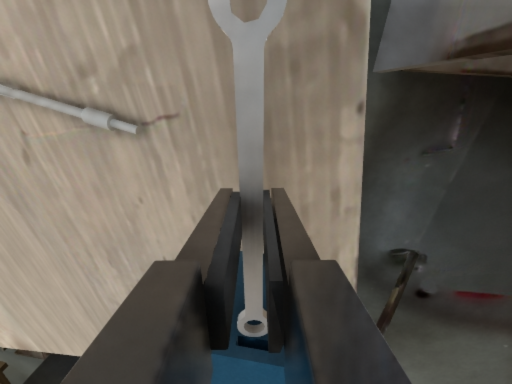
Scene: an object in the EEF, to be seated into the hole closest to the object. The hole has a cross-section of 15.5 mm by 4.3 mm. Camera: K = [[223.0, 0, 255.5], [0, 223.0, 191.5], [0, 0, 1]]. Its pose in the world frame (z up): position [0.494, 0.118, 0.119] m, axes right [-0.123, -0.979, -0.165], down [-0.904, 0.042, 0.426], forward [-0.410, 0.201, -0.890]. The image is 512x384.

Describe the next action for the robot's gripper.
Turn the object 9.4 degrees clockwise, as seen from its back end. Shift the object 1 mm to the left and 3 mm nearer to the camera. Then guide it straight in.
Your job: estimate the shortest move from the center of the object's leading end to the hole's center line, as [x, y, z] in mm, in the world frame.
[0.0, 0.0, 2.8]
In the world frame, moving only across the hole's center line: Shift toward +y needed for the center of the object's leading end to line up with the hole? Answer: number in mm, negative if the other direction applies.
0
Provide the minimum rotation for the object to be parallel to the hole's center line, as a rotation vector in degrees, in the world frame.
[0, 1, -1]
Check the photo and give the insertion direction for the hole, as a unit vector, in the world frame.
[-0.99, 0.13, 0.00]
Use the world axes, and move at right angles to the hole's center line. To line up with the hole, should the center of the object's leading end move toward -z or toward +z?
+z
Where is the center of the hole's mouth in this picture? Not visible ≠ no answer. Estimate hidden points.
(253, 343)
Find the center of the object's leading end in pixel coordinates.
(254, 333)
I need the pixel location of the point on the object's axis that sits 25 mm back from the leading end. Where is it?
(253, 294)
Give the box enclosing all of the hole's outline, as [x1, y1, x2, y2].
[235, 335, 271, 351]
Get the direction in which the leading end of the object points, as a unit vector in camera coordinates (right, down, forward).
[0.01, 0.90, 0.44]
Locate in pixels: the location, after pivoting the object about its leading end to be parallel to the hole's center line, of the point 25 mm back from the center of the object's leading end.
(254, 294)
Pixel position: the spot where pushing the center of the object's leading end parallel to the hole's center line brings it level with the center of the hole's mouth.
(254, 336)
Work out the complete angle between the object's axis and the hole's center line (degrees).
1.2 degrees
